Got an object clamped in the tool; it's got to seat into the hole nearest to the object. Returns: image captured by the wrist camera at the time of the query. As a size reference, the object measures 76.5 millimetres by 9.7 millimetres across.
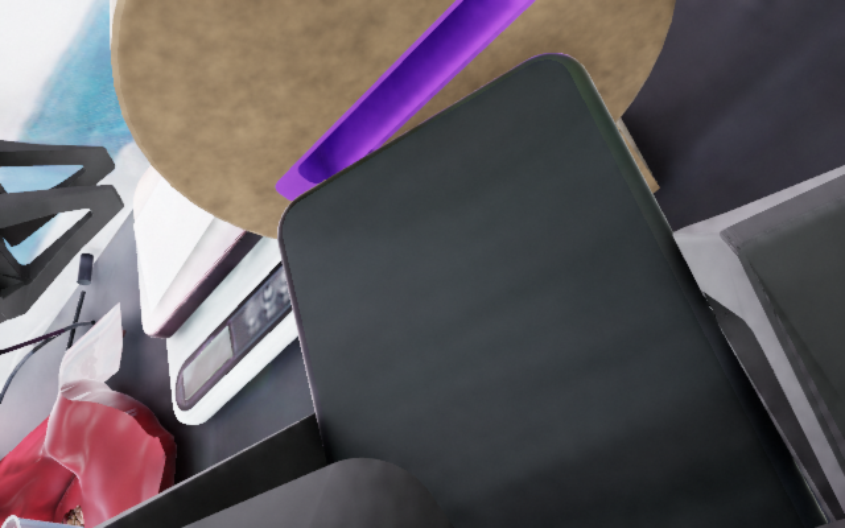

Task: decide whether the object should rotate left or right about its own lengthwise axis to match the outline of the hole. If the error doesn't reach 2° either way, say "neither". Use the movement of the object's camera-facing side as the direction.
Left
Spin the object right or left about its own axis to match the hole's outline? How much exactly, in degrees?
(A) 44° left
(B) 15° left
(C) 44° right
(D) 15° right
B
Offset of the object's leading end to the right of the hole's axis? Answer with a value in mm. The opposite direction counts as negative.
-3.6
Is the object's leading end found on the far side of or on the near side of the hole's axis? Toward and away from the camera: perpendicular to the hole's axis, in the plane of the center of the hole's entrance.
Near side
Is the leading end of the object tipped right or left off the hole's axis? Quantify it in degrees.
Left, 1°
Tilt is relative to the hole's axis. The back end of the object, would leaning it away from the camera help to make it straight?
No
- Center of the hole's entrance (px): (412, 82)
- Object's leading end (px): (413, 136)
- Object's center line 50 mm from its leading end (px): (487, 341)
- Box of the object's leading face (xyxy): [287, 50, 552, 211]
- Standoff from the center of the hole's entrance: 19.0 mm
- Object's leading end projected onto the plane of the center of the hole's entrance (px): (394, 78)
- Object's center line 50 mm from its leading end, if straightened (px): (479, 334)
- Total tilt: 5°
